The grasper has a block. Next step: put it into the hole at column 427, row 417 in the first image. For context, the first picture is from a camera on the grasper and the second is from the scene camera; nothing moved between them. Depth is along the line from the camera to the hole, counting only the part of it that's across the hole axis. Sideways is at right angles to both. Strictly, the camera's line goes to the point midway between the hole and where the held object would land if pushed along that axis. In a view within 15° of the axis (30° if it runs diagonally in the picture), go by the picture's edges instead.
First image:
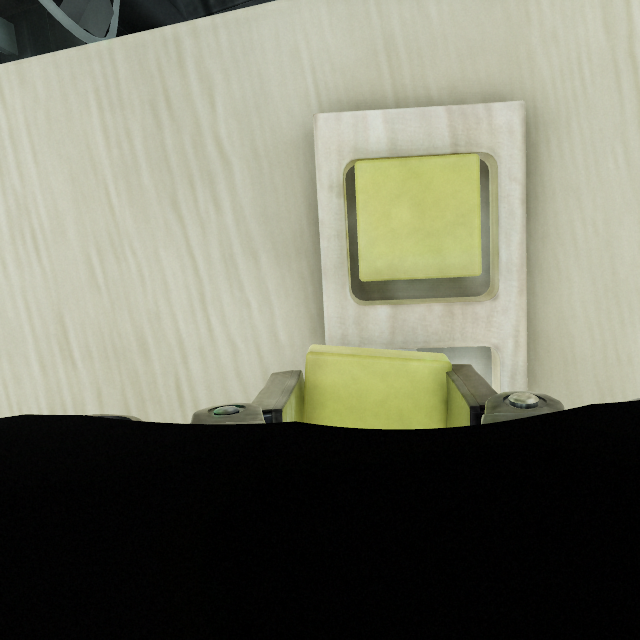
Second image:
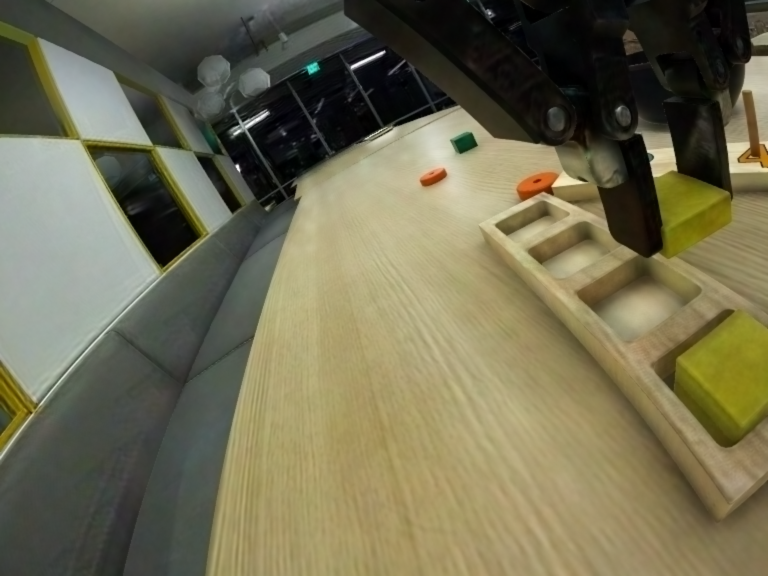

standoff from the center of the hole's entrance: 25.3 mm
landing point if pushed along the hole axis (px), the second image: (678, 283)
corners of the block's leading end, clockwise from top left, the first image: (309, 343), (446, 352), (434, 483), (302, 473)

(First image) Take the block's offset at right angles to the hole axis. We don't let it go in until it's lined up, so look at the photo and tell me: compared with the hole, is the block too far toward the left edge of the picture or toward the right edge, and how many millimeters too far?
Toward the left edge, 13.3 mm
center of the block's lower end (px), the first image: (372, 414)
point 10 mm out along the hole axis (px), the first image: (431, 428)
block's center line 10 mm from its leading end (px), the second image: (669, 197)

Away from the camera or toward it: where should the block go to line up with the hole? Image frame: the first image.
Away from it

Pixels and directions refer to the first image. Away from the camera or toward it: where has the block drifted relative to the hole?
Toward it
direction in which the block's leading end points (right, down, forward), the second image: [0.48, 0.78, 0.40]
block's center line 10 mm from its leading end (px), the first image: (373, 427)
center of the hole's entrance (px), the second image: (638, 291)

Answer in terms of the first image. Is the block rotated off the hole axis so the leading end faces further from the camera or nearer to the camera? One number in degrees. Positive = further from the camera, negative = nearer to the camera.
0

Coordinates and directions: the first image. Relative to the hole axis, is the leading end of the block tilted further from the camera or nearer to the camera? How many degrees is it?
0 degrees
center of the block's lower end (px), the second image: (673, 223)
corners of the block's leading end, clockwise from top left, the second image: (616, 225), (677, 194), (733, 222), (667, 261)

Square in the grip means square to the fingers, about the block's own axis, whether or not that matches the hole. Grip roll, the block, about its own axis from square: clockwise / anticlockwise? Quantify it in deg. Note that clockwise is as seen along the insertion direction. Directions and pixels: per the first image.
7 degrees clockwise

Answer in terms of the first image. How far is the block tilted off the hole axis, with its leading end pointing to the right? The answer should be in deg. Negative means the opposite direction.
-1
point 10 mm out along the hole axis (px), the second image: (635, 269)
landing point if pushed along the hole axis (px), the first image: (372, 388)

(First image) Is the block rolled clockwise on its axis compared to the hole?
yes

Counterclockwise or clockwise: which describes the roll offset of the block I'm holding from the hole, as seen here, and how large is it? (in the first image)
Clockwise, 6°.
